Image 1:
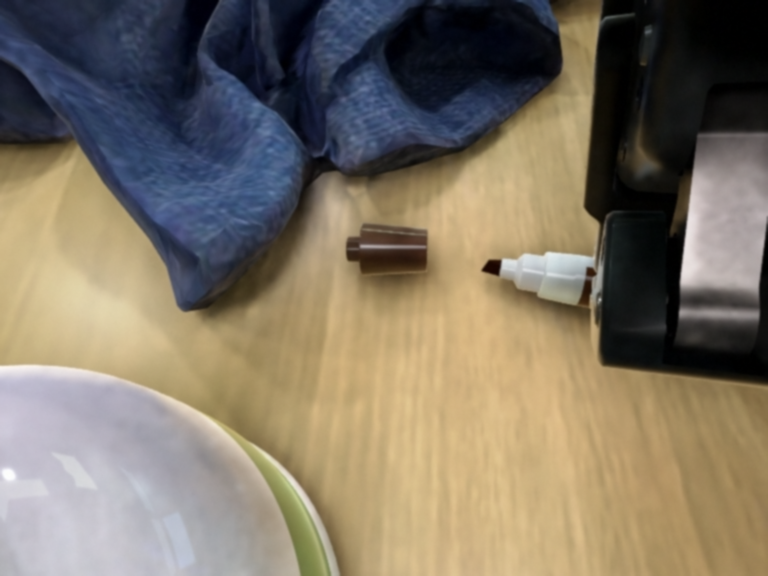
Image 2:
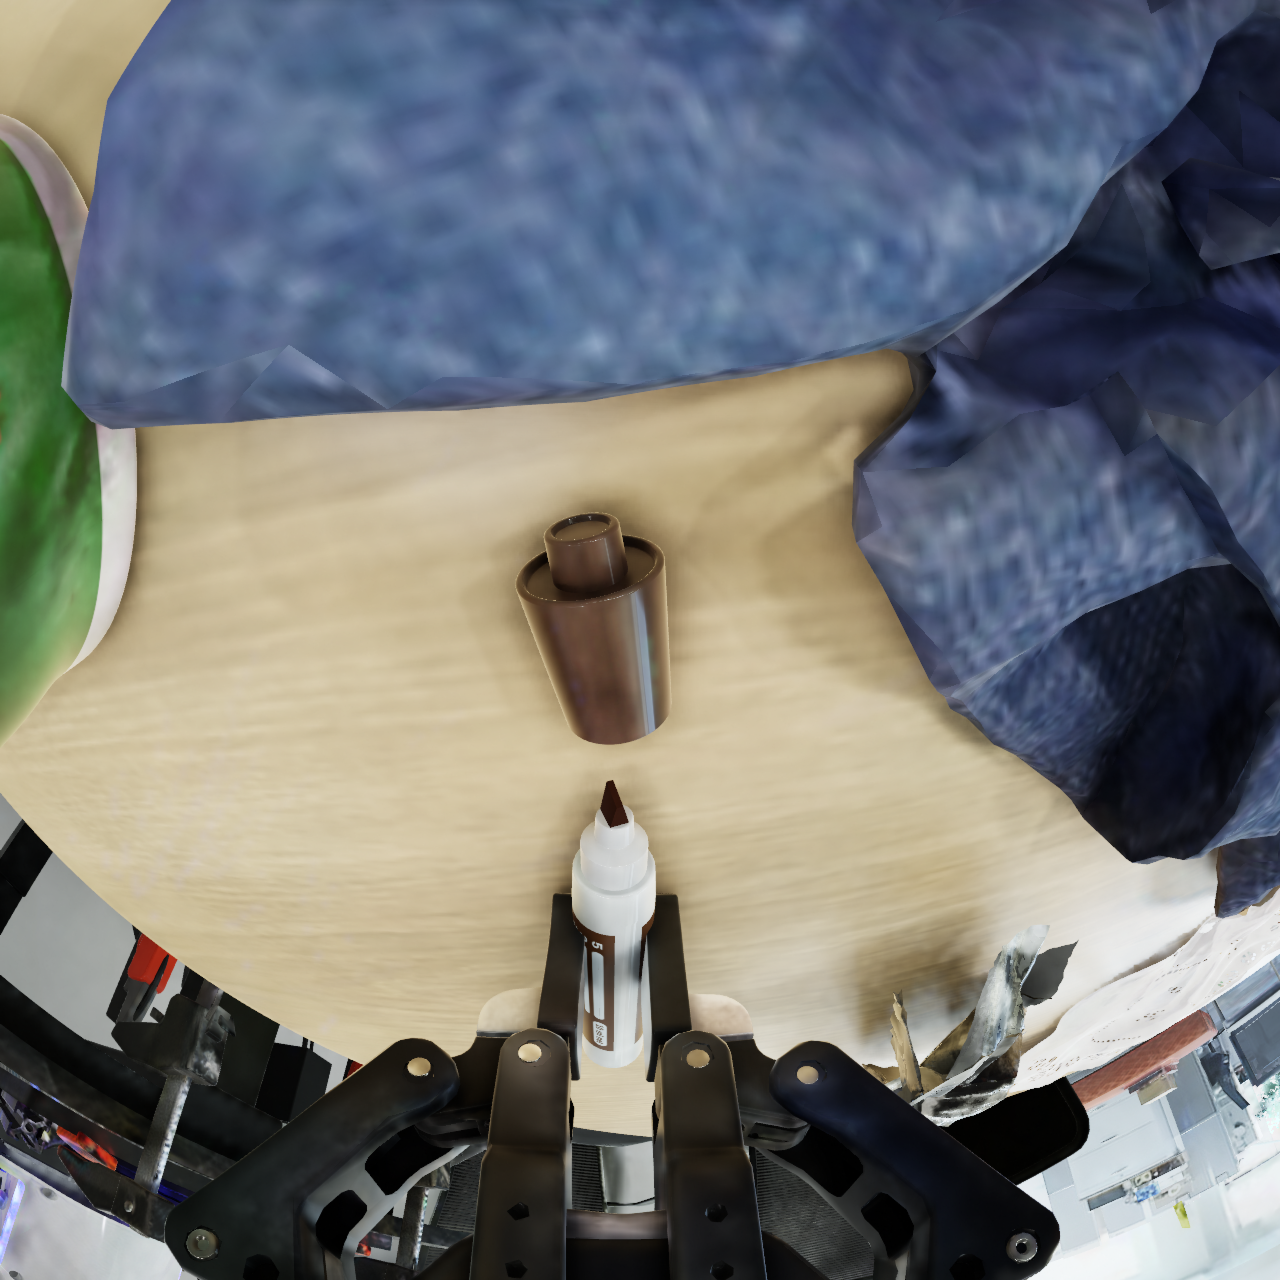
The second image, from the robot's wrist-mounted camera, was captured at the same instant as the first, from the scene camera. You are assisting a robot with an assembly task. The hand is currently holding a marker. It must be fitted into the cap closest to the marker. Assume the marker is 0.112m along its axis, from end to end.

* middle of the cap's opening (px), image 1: (427, 250)
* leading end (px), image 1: (481, 266)
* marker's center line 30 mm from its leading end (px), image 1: (570, 280)
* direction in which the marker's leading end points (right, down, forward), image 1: [-0.97, -0.17, 0.19]
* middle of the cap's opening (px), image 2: (618, 708)
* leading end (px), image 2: (613, 787)
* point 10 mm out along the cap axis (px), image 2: (629, 758)
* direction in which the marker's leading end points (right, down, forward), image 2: [0.04, -0.85, -0.53]
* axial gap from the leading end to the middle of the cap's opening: 19.5 mm
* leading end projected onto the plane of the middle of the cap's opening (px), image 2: (591, 698)
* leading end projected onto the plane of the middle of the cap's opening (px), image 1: (426, 265)
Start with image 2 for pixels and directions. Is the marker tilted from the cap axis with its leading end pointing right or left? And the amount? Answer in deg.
right, 10°
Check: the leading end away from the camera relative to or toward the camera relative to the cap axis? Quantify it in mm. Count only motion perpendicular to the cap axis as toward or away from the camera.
away, 3.8 mm
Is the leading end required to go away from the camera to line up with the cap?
no
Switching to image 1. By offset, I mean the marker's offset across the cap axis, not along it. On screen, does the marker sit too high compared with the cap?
No
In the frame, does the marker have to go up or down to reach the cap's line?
It has to go up in the frame.
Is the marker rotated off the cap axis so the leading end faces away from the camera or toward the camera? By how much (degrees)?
away, 7°
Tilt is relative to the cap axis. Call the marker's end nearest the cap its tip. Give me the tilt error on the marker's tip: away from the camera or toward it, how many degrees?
Away from the camera, 7°
